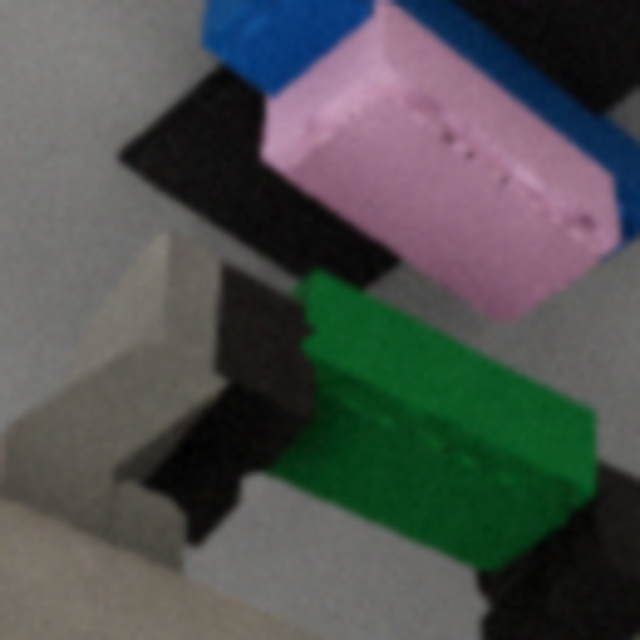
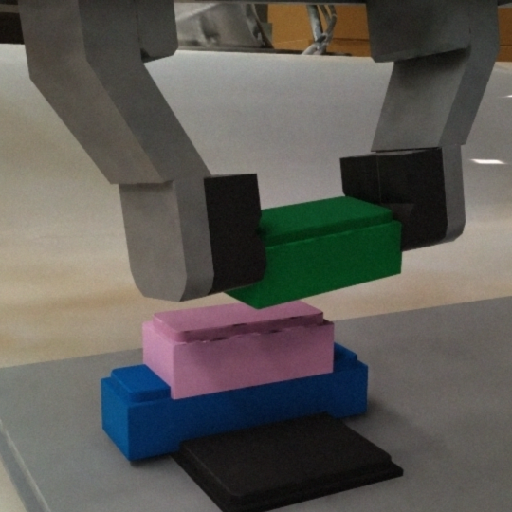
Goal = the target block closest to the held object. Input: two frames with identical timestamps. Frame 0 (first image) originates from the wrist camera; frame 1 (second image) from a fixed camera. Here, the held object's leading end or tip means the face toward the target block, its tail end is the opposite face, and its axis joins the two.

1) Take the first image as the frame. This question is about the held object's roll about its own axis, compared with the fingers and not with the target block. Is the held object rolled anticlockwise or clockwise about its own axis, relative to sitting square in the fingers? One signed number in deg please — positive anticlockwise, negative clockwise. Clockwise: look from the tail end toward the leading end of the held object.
1.1

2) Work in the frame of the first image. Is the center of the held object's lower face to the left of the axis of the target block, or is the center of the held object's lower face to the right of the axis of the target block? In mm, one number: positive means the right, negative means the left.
-3.7

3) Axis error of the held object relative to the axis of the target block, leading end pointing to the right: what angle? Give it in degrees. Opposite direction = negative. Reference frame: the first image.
5.5

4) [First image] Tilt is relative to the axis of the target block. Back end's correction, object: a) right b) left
a

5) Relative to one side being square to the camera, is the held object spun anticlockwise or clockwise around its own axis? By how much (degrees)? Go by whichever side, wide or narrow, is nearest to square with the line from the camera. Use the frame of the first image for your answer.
Clockwise, 30.9°

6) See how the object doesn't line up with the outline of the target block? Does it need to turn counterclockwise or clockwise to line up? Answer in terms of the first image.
clockwise

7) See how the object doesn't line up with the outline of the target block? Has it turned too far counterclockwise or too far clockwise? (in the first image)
counterclockwise

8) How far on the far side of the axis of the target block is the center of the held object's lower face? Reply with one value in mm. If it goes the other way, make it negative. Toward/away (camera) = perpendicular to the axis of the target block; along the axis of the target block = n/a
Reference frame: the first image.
13.5

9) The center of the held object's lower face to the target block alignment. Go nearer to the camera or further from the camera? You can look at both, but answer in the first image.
Nearer

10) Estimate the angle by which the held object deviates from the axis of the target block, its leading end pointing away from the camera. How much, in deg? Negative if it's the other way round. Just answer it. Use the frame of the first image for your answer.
-2.2

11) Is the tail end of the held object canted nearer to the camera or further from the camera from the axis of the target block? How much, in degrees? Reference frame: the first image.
Further, 2.2°
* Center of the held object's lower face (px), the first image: [413, 385]
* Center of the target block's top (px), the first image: [448, 217]
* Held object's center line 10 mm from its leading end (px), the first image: [404, 471]
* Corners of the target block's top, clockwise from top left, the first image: [275, 174], [384, 87], [610, 258], [502, 330]
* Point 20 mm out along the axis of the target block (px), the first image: [455, 380]
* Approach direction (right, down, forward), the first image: [-0.05, -0.70, 0.71]
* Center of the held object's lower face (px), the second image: [305, 277]
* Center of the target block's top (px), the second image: [239, 312]
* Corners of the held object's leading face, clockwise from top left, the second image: [202, 282], [344, 251], [401, 273], [257, 309]
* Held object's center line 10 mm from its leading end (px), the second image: [306, 222]
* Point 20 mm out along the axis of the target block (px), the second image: [239, 205]
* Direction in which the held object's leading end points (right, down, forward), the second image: [-0.04, 0.95, 0.32]
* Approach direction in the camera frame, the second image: [-0.02, 0.97, 0.22]
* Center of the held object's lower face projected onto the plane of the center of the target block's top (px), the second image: [304, 324]
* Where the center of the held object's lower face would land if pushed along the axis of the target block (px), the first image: [411, 319]

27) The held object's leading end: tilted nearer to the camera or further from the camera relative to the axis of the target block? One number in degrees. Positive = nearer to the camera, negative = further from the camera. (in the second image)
-5.9

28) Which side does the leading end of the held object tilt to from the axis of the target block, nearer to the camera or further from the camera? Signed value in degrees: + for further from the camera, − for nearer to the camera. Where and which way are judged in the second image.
5.9
